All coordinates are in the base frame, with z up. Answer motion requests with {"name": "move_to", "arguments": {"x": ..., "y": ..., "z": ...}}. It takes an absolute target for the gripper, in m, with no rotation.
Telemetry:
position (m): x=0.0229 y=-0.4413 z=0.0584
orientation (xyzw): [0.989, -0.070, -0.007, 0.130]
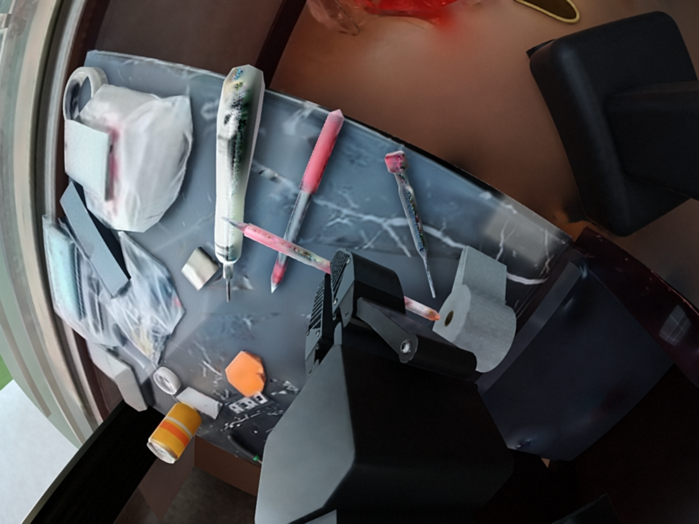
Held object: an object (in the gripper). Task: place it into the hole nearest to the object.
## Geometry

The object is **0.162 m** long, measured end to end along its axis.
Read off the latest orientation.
[0.989, -0.070, -0.007, 0.130]
